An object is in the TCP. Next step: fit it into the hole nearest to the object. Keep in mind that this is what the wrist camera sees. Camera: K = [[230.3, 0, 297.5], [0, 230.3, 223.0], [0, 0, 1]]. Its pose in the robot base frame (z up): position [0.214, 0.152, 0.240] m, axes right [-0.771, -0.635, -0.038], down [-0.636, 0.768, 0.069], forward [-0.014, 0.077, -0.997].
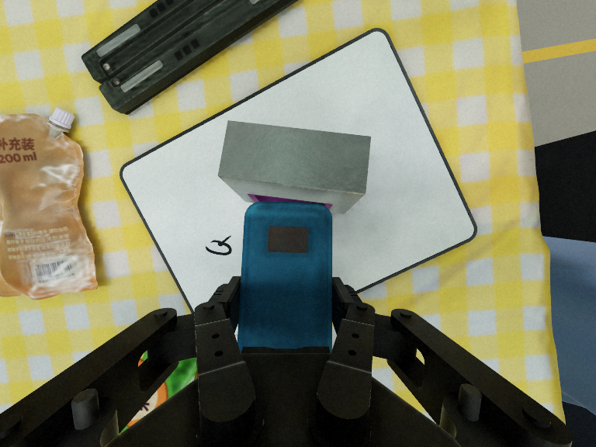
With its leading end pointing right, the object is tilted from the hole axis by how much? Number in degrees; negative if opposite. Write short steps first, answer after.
Leading end at [289, 205]
50 mm back along its center line: [286, 281]
If it were straight, that would be at [278, 280]
The difference has a component of 8.1 px right
At about 1.56 px/mm, that's 8.1 / 1.56 = 5.2 mm
Its tail end leans asin(5.2 / 50) = 6° that way, so its leading end points left
Answer: -6
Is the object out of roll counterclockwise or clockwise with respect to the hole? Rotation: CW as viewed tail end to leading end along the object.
Clockwise
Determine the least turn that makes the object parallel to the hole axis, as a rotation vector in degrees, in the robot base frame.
[-1, 1, -6]
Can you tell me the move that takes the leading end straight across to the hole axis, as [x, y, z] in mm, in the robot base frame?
[-2.0, 6.6, -32.1]
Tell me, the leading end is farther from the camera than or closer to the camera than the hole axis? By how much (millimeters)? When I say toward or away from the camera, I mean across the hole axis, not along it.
Can't tell exactly from this view: probably between 45.0 mm closer and 29.0 mm closer. A closer look or another angle would help.
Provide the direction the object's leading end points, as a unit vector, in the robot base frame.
[0.61, -0.77, -0.20]
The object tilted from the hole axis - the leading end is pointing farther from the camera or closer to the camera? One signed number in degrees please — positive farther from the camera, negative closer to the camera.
1
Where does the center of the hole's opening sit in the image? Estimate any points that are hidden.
[290, 202]
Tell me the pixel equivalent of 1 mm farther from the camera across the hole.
0.3
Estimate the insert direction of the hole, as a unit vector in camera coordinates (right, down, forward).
[0.13, -0.98, 0.13]
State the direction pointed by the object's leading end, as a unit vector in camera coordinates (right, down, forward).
[0.02, -0.99, 0.14]
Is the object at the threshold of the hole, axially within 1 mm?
No
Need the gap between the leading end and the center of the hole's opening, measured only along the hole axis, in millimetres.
8.8
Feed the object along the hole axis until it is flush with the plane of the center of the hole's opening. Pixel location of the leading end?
[290, 192]
